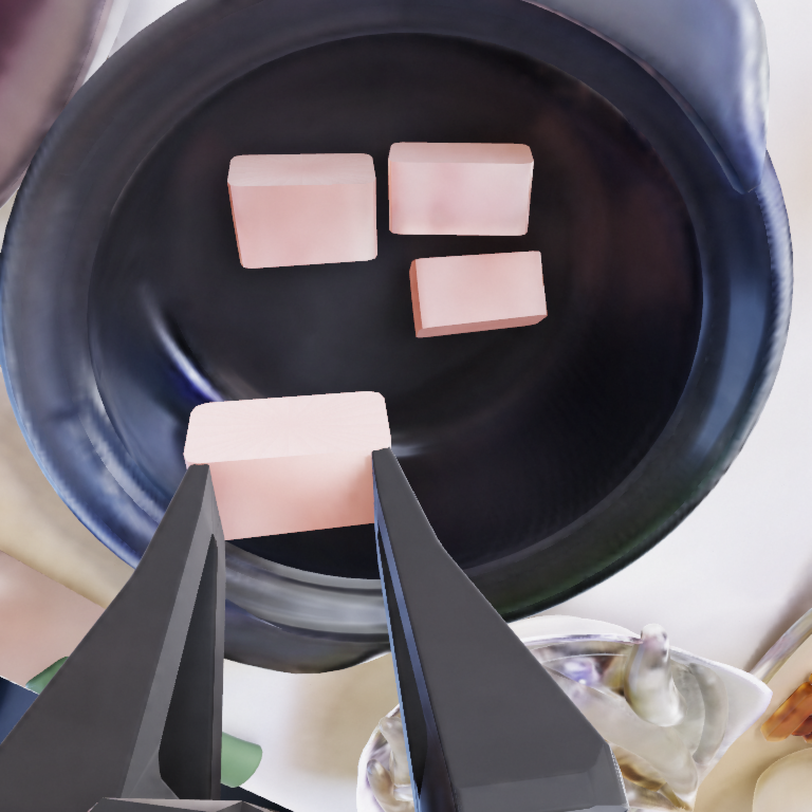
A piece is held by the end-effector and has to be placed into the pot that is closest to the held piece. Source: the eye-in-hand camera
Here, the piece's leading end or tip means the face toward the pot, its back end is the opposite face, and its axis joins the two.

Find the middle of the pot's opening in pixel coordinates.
[402, 389]
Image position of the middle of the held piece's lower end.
[293, 435]
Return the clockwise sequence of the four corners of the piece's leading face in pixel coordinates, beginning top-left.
[195, 403], [379, 388], [383, 463], [212, 479]
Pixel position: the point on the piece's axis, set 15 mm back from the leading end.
[293, 482]
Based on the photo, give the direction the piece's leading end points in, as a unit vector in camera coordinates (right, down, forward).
[-0.12, -0.59, 0.80]
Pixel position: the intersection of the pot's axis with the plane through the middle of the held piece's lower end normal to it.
[411, 438]
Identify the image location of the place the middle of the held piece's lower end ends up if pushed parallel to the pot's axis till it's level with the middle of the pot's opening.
[294, 385]
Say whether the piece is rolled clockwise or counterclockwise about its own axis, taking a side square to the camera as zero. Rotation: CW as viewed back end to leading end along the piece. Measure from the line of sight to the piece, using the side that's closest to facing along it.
counterclockwise
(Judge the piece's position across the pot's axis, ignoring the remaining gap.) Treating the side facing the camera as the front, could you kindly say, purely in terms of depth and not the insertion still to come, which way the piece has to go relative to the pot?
Toward the back
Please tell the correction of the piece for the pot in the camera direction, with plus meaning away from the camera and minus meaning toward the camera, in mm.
+3.5 mm
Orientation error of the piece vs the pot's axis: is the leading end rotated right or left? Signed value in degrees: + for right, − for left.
-1
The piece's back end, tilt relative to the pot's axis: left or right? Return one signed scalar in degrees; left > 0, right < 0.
-1
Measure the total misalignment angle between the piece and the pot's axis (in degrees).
1 deg
